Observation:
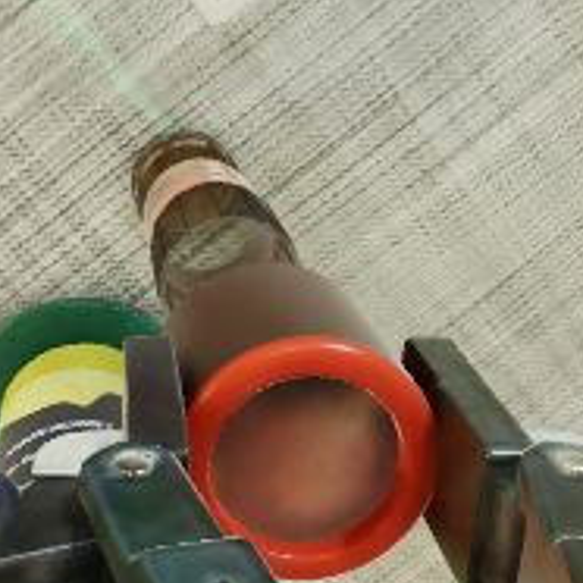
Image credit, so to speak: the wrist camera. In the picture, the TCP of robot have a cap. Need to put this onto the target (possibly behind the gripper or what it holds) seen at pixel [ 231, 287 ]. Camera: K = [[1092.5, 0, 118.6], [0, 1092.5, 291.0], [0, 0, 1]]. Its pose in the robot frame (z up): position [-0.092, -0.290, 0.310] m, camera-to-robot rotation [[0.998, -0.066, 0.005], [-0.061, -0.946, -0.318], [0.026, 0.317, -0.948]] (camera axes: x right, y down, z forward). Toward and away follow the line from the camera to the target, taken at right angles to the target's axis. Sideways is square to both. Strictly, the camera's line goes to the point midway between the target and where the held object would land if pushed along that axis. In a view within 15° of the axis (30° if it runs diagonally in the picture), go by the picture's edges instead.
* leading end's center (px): [264, 370]
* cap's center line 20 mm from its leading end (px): [282, 420]
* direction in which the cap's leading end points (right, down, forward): [-0.01, -0.32, 0.95]
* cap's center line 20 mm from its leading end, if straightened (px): [284, 420]
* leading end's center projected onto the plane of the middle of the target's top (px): [225, 270]
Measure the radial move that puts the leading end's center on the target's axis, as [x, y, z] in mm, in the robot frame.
[1.3, -4.2, 0.0]
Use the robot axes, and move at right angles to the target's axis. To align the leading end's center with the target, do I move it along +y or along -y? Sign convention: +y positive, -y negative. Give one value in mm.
-4
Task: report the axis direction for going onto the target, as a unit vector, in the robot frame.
[0.00, 0.00, -1.00]
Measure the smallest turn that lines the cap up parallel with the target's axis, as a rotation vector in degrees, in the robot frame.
[0, 1, 0]
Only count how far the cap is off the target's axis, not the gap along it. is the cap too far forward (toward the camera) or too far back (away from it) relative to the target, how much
too far forward, 4 mm
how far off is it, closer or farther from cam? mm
closer, 4 mm
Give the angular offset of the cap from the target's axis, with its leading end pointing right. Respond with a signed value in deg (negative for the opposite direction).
1
